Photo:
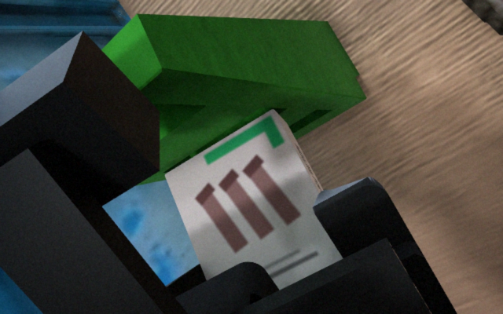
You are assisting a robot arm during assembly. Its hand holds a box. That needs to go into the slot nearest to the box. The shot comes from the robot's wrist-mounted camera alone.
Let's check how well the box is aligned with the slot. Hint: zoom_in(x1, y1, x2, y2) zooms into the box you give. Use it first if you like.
zoom_in(20, 14, 320, 314)
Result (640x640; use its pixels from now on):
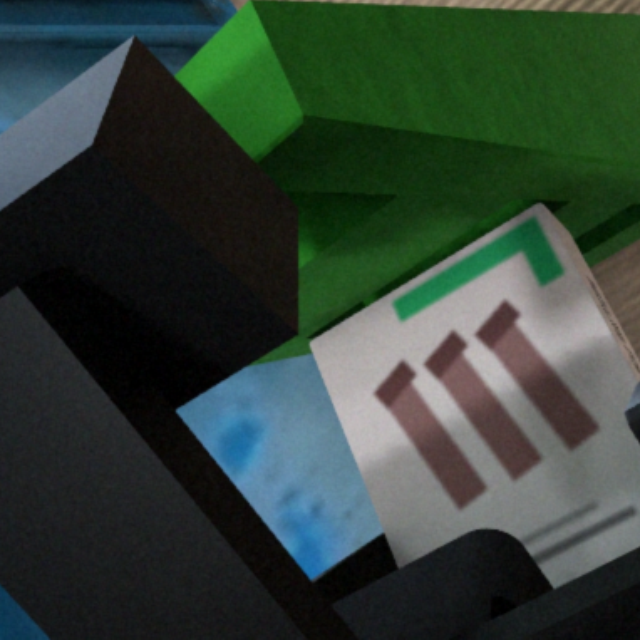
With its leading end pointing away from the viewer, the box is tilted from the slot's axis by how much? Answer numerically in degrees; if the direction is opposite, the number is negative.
+10.3
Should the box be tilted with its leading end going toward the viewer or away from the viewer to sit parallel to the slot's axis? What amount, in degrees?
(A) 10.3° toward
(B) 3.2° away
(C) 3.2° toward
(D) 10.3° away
A
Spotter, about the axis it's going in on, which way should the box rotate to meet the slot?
Counterclockwise
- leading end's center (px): (440, 284)
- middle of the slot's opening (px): (435, 271)
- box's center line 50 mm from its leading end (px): (525, 466)
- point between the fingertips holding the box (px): (533, 476)
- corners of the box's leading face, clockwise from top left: (306, 341), (540, 199), (568, 229), (356, 356)
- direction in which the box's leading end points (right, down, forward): [-0.42, -0.85, 0.33]
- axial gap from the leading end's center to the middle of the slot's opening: 3.7 mm
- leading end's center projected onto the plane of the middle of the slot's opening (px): (434, 271)
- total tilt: 10.3°
